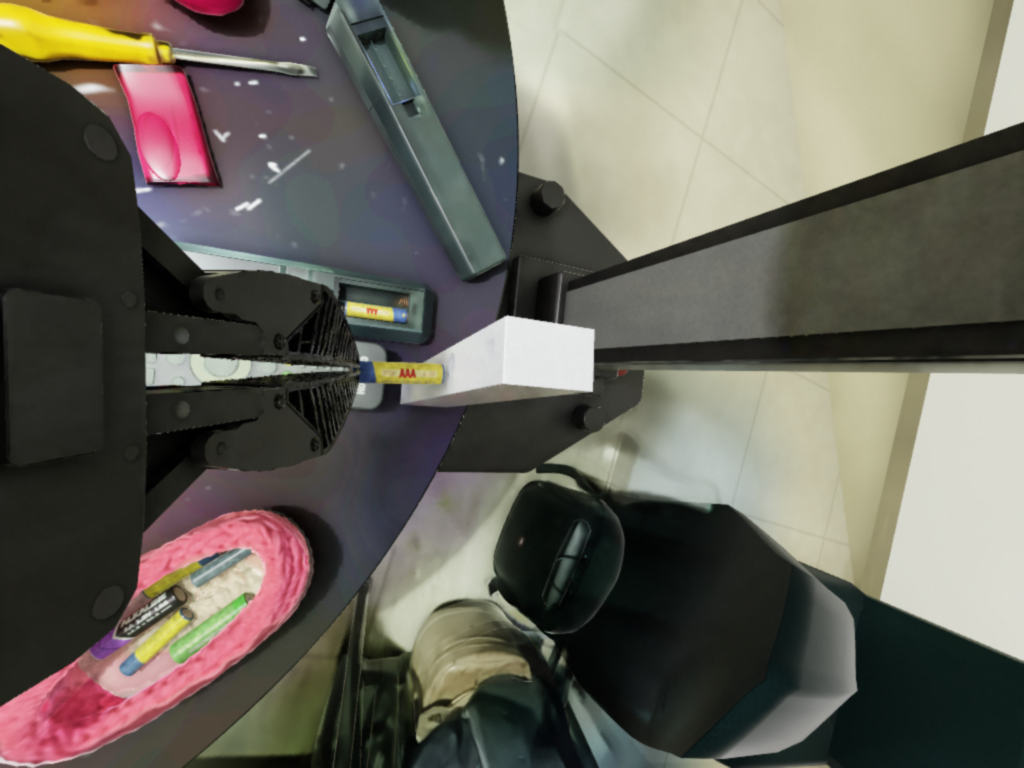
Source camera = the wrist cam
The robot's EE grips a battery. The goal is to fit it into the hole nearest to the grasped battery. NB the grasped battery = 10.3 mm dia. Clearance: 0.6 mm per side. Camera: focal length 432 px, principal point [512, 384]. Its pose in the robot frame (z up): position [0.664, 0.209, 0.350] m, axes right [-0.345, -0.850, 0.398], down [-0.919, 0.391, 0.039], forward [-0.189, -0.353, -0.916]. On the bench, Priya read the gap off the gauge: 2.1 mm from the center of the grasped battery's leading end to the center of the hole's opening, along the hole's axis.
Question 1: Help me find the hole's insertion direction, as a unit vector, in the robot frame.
[-0.47, -0.88, 0.00]
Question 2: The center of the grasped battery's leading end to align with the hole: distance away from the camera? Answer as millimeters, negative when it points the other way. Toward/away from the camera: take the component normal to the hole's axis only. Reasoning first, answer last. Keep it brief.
Leading end at [442, 374], hole at [451, 364]
Gap along the axis ≈ 2.1 mm
Pushed straight in, it lands at [446, 374]
Its miss has a component of 3.8 px away from the camera
Scale that way ≈ 0.53 px/mm
Offset = 3.8 / 0.53 = 7.2 mm
So: -7.2
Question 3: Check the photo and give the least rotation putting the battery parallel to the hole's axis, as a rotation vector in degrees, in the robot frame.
[1, -1, -4]
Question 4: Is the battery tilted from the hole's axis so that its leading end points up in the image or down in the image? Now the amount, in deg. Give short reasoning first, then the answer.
Leading end at [442, 374]
30 mm back along its center line: [381, 372]
If it were straight, that would be at [381, 368]
The difference has a component of 4.2 px down in the image
At about 2.09 px/mm, that's 4.2 / 2.09 = 2.0 mm
Its rear end leans asin(2.0 / 30) = 4° that way, so its leading end points up in the image
So: Up, 4°
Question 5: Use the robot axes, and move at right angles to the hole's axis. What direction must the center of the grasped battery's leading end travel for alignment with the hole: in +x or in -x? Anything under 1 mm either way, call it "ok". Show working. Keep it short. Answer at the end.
Move down in the image ≈ -5.2 mm, along [-0.88, 0.47, -0.02]
Move away from the camera ≈ -7.1 mm, along [0.02, -0.01, -1.00]
x: -5.2 × -0.88 + -7.1 × 0.02 = 4.4 mm
So: +x
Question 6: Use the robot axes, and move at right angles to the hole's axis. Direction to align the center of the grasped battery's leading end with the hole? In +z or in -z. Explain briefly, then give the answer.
Move down in the image ≈ -5.2 mm, along [-0.88, 0.47, -0.02]
Move away from the camera ≈ -7.1 mm, along [0.02, -0.01, -1.00]
z: -5.2 × -0.02 + -7.1 × -1.0 = 7.2 mm
So: +z
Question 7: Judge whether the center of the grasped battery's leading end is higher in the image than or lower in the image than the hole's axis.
Lower
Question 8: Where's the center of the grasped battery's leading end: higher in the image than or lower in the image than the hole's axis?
Lower
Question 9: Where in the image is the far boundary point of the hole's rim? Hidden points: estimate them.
[448, 364]
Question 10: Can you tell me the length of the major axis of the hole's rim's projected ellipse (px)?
24 px
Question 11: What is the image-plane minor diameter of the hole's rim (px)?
6 px
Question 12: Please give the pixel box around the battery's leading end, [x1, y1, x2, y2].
[440, 363, 445, 384]
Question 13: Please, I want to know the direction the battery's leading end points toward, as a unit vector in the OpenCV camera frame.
[0.93, 0.02, 0.38]
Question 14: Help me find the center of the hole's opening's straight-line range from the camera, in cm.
21.5 cm
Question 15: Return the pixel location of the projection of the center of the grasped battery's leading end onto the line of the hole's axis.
[447, 364]
